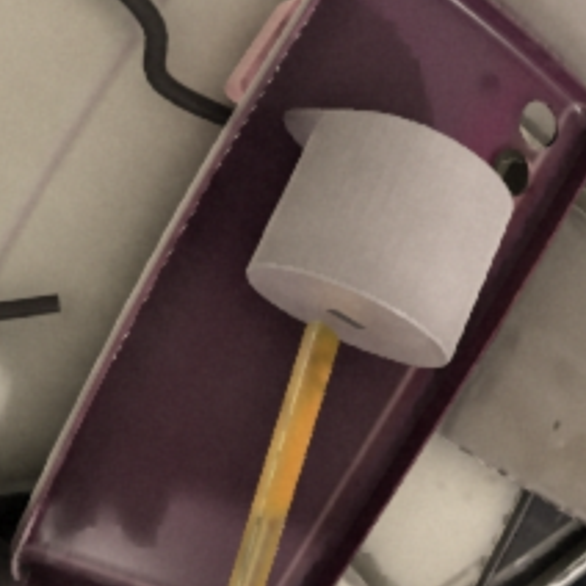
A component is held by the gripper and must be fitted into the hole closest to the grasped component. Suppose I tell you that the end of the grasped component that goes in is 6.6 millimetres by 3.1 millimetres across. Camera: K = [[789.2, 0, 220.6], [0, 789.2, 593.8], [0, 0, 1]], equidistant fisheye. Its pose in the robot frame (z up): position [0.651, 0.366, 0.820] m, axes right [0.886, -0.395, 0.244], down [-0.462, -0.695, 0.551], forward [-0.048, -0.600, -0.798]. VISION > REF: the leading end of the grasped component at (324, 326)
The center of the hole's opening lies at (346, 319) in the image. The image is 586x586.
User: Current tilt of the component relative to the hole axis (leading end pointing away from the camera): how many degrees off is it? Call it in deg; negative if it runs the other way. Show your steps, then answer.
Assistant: If it were straight, the component would be seen about 78° from end-on
It's seen about 71° from end-on
Its rear end leans 78 - 71 = 7° towards the camera, so its leading end points away from the camera
Answer: 7
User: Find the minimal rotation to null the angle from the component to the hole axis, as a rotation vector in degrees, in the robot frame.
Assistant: [5, -8, -3]
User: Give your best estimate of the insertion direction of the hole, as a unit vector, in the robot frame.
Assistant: [0.78, 0.56, -0.28]
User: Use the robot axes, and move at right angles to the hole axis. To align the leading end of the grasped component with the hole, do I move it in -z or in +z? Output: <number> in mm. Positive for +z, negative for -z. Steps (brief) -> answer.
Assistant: Move right ≈ 2.9 mm, along [0.62, -0.65, 0.44]
Move away from the camera ≈ -5.7 mm, along [0.07, -0.52, -0.85]
z: 2.9 × 0.44 + -5.7 × -0.85 = 6.1 mm
Answer: 6.1
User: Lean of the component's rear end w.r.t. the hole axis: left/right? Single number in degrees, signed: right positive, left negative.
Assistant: 7
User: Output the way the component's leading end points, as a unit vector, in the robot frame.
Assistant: [0.71, 0.56, -0.43]
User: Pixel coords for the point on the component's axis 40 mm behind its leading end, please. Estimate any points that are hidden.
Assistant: (258, 542)
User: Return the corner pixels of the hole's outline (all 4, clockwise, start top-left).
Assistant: (324, 309), (335, 309), (368, 329), (356, 328)
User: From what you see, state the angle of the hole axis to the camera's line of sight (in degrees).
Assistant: 77°
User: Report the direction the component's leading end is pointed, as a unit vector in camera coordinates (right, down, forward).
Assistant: [0.30, -0.95, -0.03]
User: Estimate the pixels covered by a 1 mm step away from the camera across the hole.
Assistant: 1.3
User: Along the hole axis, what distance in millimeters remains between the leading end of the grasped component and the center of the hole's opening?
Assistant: 1.5 mm
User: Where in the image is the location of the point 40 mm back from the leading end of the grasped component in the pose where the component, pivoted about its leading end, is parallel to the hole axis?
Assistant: (232, 532)
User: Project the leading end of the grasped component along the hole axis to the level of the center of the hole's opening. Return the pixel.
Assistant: (328, 319)
